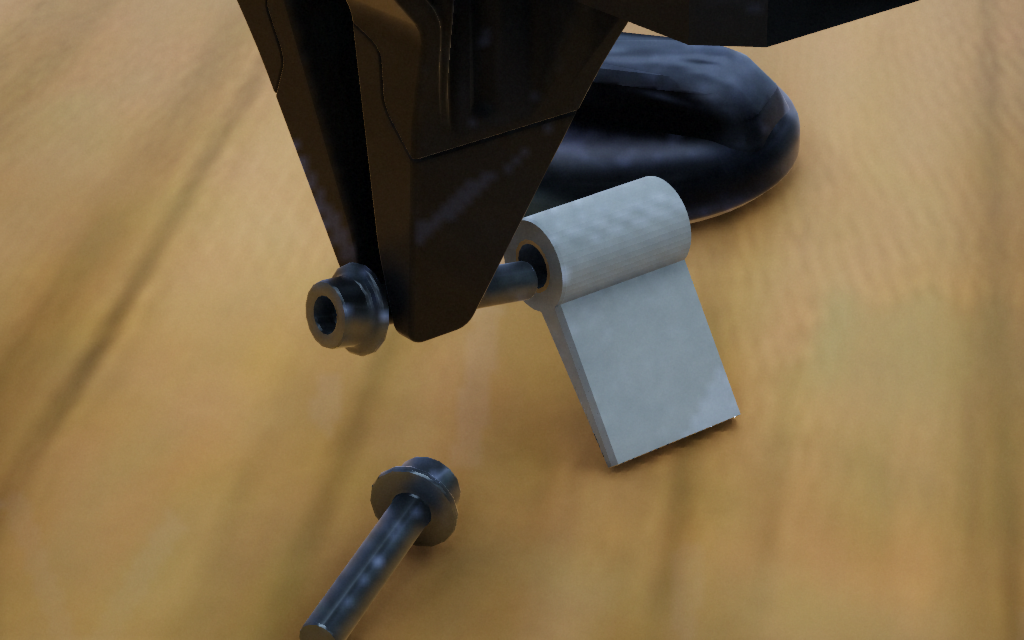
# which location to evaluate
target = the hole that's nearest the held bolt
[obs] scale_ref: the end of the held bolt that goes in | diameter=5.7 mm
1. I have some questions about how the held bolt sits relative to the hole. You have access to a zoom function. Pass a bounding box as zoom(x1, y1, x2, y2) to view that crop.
zoom(490, 240, 610, 360)
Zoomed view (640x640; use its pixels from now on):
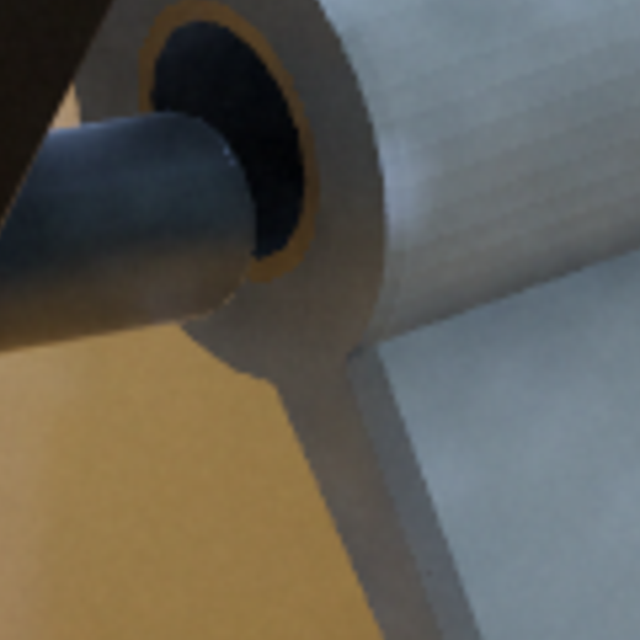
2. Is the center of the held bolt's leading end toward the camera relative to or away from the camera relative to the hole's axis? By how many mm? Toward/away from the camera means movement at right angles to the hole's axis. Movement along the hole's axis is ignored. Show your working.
Leading end at (194, 213), hole at (227, 139)
Gap along the axis ≈ 3.1 mm
Pushed straight in, it lands at (281, 182)
Its miss has a component of 37.0 px toward the camera
Scale that way ≈ 20.07 px/mm
Offset = 37.0 / 20.07 = 1.8 mm
So: 1.8 mm toward
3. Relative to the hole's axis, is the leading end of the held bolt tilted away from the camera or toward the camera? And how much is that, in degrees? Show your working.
If it were straight, the held bolt would be seen about 57° from end-on
It's seen about 51° from end-on
Its back end leans 57 - 51 = 6° toward the camera, so its leading end points away from the camera
So: 6° away
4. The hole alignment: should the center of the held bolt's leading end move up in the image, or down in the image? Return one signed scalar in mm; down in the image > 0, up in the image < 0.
-1.6
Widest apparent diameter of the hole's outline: 247 px
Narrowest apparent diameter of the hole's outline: 136 px
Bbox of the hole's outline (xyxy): [150, 21, 305, 257]
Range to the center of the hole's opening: 40.0 cm
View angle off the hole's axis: 56°
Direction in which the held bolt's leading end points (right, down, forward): [0.77, -0.14, 0.63]
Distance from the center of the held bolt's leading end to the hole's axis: 2.4 mm
